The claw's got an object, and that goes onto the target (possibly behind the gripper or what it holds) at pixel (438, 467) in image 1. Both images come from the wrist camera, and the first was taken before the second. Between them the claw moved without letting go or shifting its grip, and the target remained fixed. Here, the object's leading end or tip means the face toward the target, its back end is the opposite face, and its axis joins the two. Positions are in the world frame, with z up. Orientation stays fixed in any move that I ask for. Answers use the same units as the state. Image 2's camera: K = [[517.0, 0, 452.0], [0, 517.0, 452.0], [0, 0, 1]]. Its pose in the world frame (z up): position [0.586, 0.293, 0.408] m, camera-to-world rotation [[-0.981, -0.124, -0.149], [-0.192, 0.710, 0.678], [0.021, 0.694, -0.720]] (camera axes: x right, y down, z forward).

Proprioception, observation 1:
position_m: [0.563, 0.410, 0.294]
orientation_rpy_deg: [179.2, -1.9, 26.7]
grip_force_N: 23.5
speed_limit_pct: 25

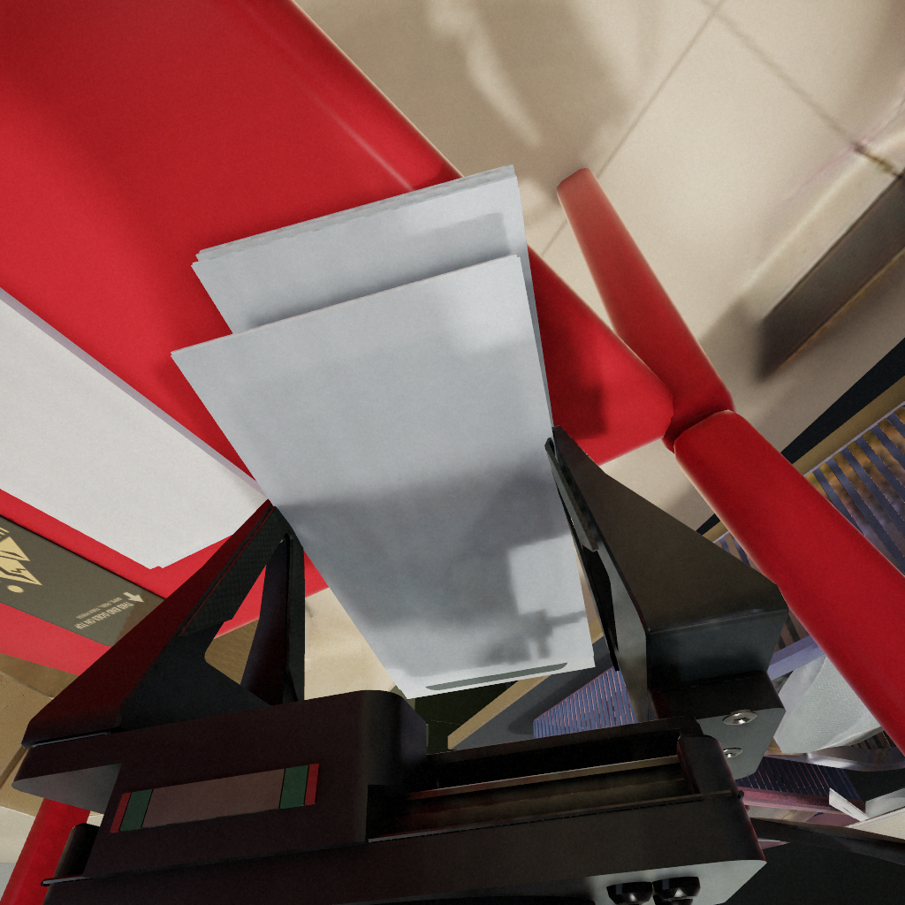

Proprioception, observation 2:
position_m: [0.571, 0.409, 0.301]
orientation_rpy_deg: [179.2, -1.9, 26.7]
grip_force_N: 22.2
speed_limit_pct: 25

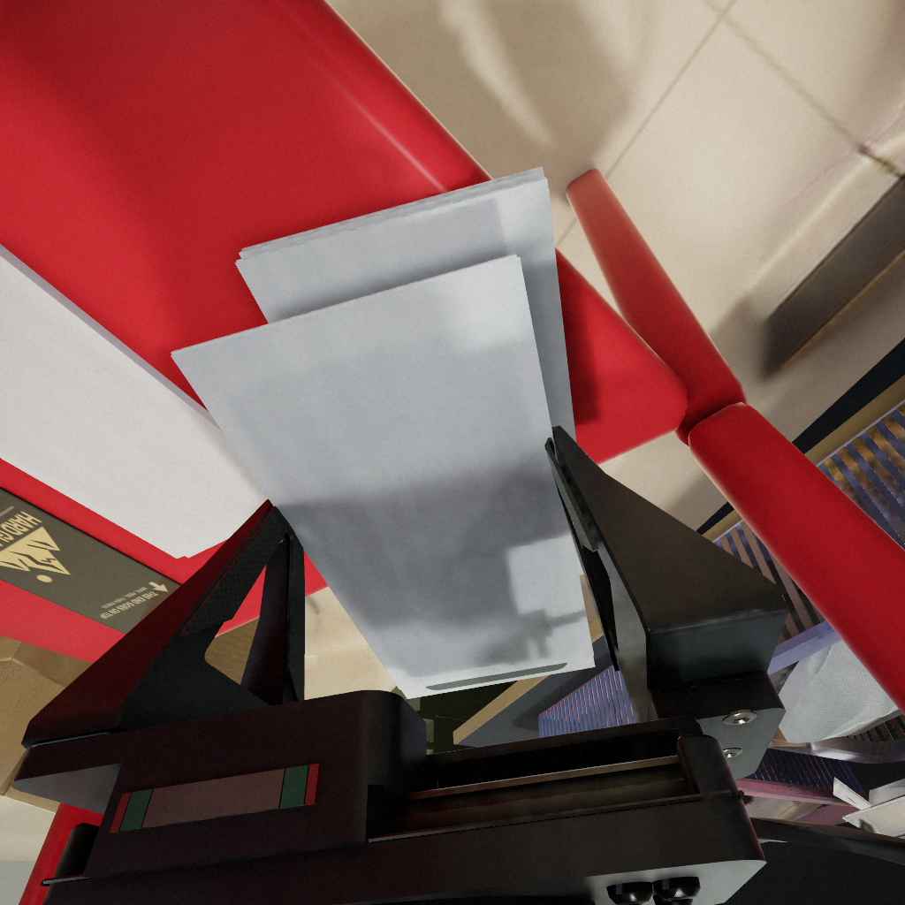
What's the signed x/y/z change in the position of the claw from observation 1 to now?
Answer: [0.008, -0.001, 0.007]
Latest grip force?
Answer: 22.2 N
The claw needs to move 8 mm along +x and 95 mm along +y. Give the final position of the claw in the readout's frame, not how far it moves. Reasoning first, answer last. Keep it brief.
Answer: Now at [0.571, 0.409, 0.301]
Move by [0.008, 0.095, 0.000]
x: 0.571 + 0.008 = 0.579
y: 0.409 + 0.095 = 0.504
z: 0.301 + 0.000 = 0.301
Answer: [0.579, 0.504, 0.301]
